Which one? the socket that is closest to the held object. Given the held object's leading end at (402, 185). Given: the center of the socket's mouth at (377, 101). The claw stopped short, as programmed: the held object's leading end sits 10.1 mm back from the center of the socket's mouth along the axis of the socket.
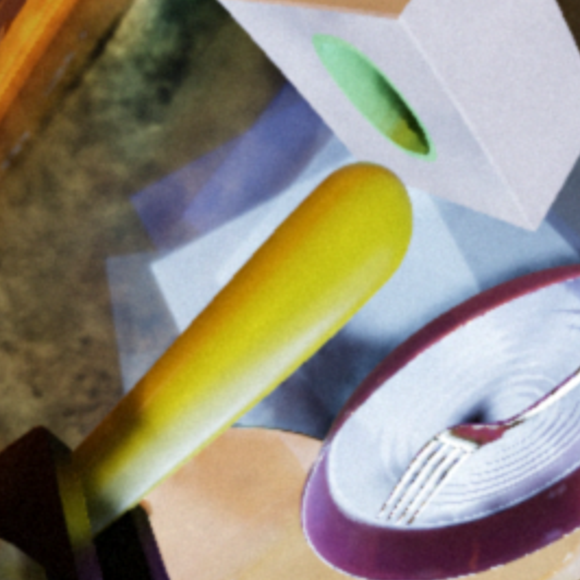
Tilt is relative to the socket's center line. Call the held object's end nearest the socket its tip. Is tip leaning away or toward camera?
away
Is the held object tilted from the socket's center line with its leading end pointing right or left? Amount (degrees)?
right, 9 degrees
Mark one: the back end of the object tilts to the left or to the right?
left
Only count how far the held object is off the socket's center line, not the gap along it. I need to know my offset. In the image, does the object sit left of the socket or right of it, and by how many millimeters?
Right of it, 10.9 mm
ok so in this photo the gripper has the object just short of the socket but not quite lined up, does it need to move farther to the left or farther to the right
farther to the left
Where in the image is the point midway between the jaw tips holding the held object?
(44, 501)
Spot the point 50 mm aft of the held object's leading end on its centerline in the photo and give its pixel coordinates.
(174, 412)
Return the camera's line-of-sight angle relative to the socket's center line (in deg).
69 degrees
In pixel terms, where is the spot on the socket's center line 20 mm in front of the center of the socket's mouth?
(310, 198)
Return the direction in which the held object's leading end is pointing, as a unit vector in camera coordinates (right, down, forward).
[0.72, -0.68, 0.13]
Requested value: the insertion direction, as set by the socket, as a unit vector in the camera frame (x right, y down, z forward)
[0.60, -0.80, 0.09]
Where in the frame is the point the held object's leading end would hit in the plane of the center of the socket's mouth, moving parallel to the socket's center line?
(434, 136)
